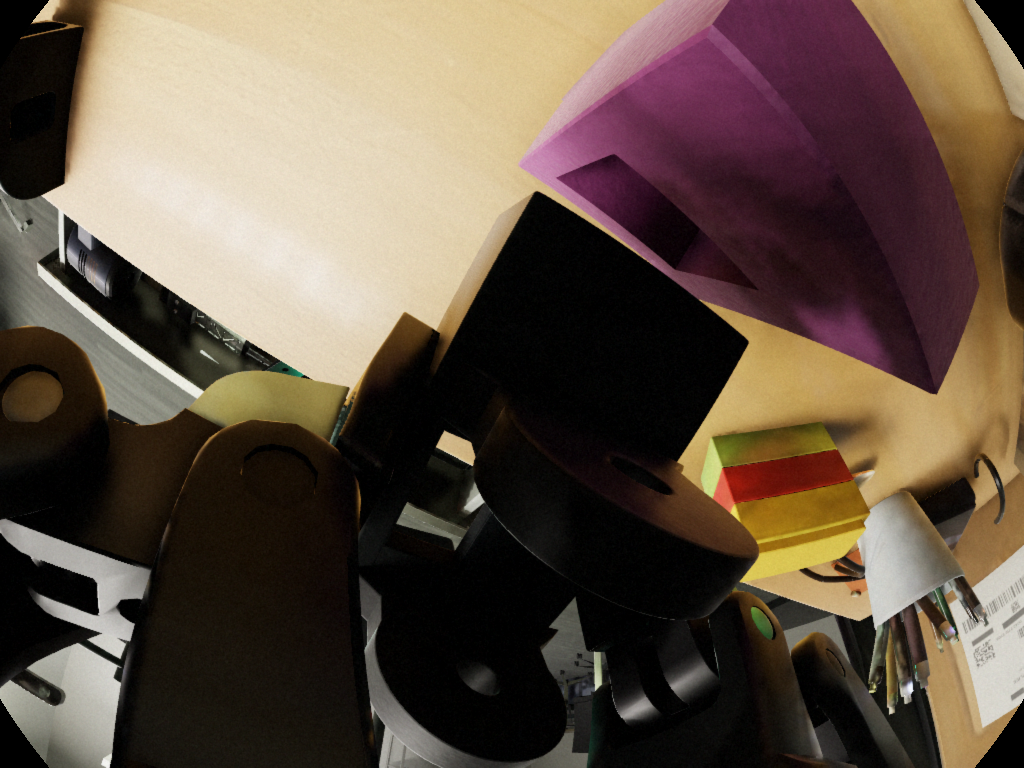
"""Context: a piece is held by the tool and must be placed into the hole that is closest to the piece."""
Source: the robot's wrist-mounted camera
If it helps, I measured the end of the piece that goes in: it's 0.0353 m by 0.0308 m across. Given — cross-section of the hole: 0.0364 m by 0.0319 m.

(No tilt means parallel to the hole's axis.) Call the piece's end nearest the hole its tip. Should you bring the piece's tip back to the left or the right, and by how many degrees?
The right, 4°

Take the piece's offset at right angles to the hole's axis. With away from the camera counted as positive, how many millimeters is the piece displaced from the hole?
-17.1 mm

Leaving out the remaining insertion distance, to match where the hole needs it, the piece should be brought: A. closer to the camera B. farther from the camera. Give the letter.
B

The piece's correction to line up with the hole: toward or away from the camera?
Away
